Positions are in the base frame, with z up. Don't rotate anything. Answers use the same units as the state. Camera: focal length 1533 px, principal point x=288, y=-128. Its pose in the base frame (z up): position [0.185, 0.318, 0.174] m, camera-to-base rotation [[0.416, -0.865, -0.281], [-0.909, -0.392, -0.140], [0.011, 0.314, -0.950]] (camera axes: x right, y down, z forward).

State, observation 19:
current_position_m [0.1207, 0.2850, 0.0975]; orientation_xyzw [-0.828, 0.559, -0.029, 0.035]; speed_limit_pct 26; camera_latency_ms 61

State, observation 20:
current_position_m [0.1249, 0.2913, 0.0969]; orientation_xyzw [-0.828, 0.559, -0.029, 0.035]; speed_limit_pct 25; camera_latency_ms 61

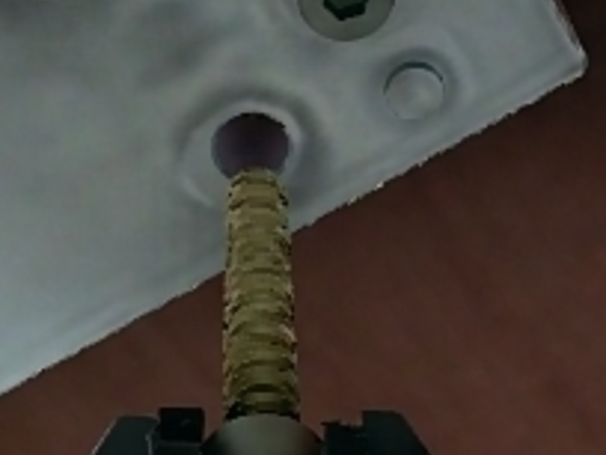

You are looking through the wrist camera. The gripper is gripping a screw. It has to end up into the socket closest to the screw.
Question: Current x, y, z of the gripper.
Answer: [0.1249, 0.2913, 0.0969]

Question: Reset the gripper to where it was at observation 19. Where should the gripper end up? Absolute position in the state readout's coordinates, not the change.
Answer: [0.1207, 0.2850, 0.0975]

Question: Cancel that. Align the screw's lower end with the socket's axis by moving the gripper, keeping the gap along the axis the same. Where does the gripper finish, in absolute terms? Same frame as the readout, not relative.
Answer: [0.1217, 0.2905, 0.0969]

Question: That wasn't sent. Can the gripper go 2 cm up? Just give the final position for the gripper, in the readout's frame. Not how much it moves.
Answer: [0.1249, 0.2913, 0.1169]
